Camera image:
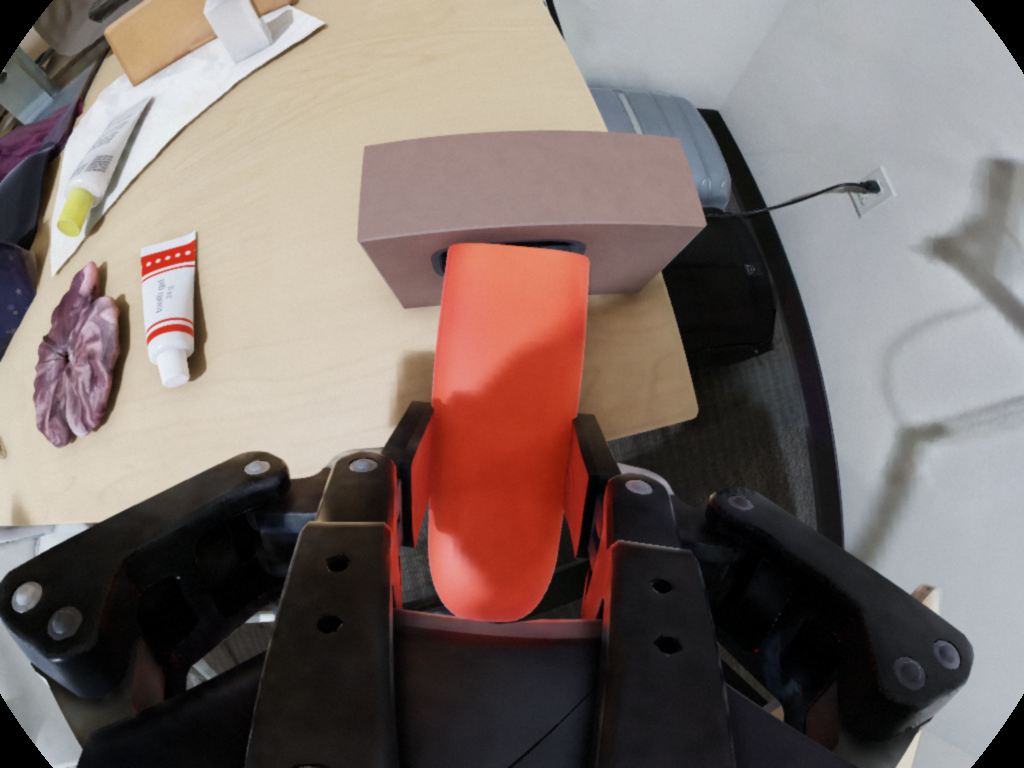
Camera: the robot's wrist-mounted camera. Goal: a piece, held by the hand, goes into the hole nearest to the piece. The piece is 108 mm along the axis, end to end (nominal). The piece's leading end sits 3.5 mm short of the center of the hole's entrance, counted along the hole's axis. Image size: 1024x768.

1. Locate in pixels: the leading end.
(518, 257)
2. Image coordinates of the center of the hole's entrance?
(508, 259)
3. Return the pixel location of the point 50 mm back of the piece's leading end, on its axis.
(503, 430)
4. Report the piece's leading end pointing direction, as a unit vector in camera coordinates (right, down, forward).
[0.09, -1.00, 0.05]
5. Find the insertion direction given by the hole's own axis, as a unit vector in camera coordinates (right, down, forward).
[-0.09, -0.99, 0.12]
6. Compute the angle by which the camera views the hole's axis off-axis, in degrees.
66°
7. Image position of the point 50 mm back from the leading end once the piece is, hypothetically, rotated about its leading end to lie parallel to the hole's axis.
(535, 430)
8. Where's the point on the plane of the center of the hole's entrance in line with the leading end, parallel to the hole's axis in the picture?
(517, 246)
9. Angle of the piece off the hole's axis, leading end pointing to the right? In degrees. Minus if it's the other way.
+10
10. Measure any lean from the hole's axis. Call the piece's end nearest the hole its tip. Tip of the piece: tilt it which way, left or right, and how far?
10° to the left
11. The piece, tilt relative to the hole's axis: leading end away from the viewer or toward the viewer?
Toward
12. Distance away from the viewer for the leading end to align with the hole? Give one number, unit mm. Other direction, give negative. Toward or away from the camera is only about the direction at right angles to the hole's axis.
+8.4
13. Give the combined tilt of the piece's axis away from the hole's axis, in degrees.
11°
